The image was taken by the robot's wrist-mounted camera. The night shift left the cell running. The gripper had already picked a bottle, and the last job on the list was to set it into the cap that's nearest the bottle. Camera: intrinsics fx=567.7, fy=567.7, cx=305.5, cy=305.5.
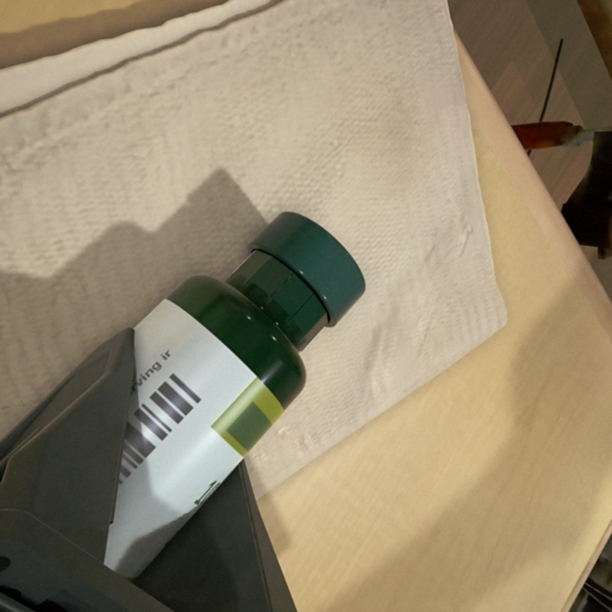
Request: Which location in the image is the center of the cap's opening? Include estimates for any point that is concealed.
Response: (289, 287)
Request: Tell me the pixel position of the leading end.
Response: (288, 288)
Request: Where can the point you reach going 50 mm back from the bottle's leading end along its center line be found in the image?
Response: (177, 405)
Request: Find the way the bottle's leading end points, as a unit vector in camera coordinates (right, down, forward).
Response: [0.66, -0.71, 0.26]
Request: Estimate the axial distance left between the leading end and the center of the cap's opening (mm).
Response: 1.1 mm
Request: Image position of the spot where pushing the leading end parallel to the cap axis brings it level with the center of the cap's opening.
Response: (291, 285)
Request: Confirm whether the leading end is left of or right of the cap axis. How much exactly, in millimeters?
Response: 0.0 mm
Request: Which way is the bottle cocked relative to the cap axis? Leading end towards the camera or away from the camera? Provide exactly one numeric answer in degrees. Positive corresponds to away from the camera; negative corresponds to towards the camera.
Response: 1
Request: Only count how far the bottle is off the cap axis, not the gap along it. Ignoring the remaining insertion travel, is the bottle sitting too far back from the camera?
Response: No.
